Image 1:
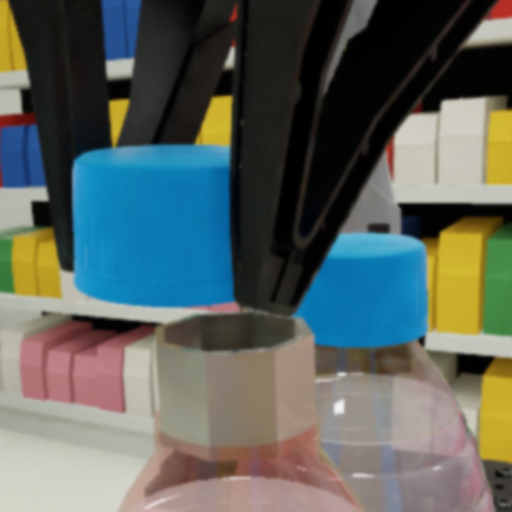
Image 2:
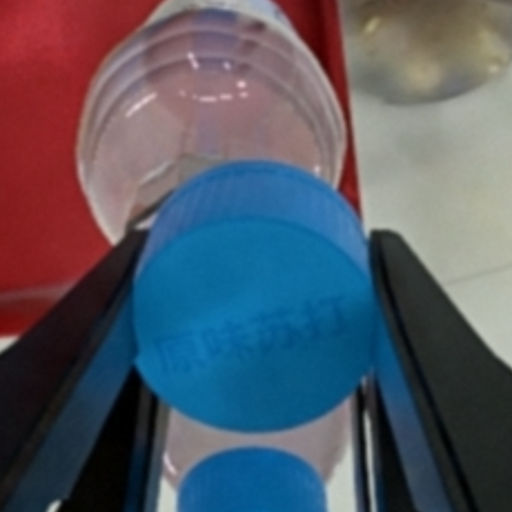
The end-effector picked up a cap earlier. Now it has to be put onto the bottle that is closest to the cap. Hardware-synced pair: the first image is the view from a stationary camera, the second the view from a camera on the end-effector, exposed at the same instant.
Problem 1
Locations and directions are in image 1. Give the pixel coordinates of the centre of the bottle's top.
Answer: (231, 330)
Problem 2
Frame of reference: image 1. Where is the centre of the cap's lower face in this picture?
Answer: (174, 279)
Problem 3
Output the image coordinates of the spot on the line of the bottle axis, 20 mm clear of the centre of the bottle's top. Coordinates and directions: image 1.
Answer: (226, 202)
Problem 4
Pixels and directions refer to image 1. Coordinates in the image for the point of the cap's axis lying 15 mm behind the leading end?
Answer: (173, 183)
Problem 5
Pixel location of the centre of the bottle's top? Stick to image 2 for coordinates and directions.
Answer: (201, 263)
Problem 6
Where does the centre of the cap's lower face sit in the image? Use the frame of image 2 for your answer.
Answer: (256, 266)
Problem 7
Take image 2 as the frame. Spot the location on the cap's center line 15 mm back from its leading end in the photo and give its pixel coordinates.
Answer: (253, 318)
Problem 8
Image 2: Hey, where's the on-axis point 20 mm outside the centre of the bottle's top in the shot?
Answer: (196, 330)
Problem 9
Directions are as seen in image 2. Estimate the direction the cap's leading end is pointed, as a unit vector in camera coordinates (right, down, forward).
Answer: [0.03, -0.18, 0.98]
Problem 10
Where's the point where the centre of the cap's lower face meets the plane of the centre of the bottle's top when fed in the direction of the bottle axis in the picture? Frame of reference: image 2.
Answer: (254, 243)
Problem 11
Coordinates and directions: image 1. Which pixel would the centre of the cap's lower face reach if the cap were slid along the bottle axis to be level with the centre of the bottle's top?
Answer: (177, 330)
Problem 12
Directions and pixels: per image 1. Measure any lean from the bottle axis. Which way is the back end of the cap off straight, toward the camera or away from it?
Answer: Toward the camera, by 3°.
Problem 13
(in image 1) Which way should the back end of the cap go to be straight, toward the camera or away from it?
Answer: Away from the camera, by 3°.
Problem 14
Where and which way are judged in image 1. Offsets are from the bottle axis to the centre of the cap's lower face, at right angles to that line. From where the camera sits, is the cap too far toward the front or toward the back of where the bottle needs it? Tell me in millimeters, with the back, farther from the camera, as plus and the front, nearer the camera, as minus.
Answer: +1.7 mm
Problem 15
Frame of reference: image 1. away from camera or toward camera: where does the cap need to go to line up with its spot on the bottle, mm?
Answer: toward camera, 1.7 mm
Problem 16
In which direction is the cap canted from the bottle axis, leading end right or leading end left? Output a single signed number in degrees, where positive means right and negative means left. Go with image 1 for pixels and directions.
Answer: -3
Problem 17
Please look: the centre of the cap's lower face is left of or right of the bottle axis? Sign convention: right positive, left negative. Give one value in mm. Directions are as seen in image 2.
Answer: 8.0
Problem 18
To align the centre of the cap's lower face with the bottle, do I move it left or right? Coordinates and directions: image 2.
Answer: Left
